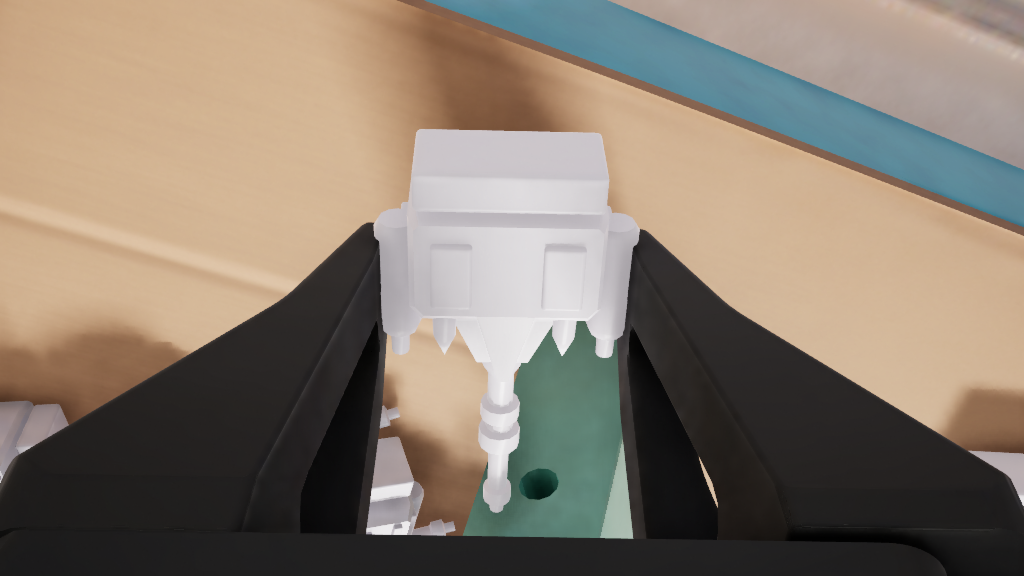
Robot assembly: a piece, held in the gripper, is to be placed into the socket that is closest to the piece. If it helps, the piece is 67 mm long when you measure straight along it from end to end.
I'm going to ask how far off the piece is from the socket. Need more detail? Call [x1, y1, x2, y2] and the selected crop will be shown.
[340, 276, 640, 576]
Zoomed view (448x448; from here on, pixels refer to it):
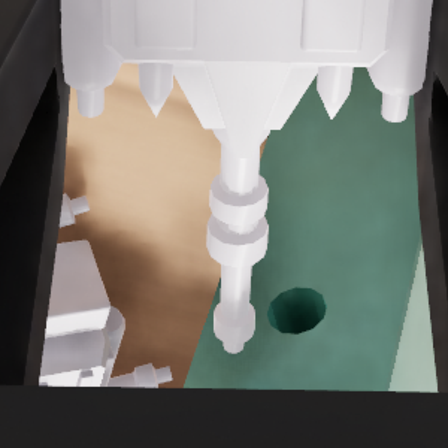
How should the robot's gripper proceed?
Swing the piece's tail end 14° left, pivoting on its leading end. Shift the piece 8 mm right and 5 mm to the far side. Then slide it straight in.
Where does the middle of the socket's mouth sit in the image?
(296, 310)
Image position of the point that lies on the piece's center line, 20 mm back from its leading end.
(238, 206)
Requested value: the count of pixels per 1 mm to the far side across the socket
6.8
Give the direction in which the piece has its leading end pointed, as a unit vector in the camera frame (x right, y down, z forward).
[-0.03, 0.81, 0.58]
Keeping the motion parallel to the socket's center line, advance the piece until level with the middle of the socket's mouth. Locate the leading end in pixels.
(239, 364)
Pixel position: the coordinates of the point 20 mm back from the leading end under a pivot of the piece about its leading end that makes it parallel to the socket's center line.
(192, 217)
